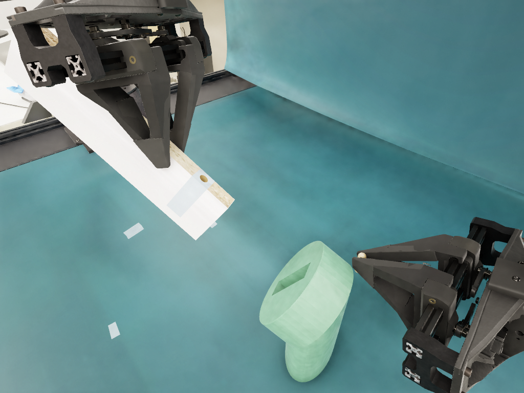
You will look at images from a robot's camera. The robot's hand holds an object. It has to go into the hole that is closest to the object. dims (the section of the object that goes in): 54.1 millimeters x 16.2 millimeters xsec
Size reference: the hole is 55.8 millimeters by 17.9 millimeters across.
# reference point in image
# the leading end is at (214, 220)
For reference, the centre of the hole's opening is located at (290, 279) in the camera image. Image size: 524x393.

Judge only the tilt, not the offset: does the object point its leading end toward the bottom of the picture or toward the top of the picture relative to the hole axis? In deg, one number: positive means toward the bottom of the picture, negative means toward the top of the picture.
+3
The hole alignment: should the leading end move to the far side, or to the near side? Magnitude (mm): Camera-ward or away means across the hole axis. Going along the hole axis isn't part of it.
Hard to tell from this view: probably between 4 mm to the near side and 10 mm to the far side. I'd look again from closer, or from another side.
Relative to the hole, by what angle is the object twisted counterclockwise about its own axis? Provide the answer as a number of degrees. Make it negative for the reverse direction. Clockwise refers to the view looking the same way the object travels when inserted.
+14
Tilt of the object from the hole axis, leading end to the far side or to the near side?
Far side
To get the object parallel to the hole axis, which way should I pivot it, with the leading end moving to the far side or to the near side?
Near side
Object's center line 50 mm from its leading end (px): (173, 183)
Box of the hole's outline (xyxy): [271, 262, 310, 295]
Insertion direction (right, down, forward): [0.77, 0.63, 0.07]
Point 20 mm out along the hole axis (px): (273, 266)
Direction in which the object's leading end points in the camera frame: [0.73, 0.68, 0.11]
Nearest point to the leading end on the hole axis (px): (215, 220)
